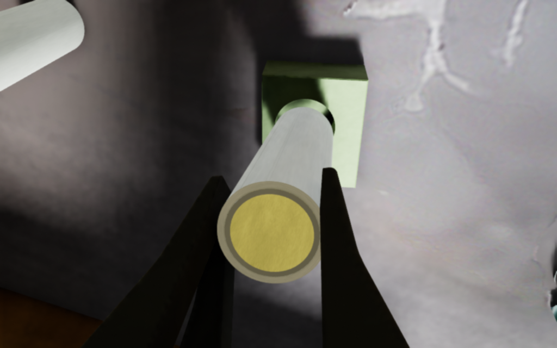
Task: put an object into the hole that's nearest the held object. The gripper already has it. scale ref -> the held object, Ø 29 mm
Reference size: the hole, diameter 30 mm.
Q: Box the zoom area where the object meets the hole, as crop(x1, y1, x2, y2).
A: crop(140, 20, 410, 290)
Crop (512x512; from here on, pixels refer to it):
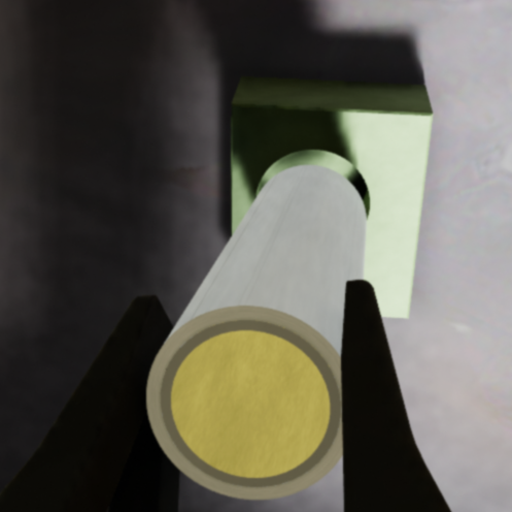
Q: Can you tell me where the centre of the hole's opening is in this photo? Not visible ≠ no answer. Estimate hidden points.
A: (312, 204)
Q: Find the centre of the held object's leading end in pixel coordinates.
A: (308, 222)
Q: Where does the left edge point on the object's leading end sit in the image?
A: (251, 216)
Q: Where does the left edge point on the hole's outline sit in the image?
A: (255, 199)
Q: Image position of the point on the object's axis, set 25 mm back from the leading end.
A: (300, 247)
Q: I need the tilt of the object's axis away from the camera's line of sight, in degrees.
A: 14
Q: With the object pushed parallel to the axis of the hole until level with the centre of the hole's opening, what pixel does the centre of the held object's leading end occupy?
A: (310, 204)
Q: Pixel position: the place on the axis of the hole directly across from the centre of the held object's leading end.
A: (311, 221)
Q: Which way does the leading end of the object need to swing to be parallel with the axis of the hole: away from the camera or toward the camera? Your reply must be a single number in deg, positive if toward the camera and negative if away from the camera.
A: 11
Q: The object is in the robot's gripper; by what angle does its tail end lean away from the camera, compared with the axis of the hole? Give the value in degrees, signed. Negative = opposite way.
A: -11
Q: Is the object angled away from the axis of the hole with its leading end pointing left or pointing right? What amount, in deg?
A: 3 degrees right
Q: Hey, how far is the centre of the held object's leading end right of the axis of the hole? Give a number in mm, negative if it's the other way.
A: -1
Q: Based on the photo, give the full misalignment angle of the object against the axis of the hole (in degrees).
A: 12
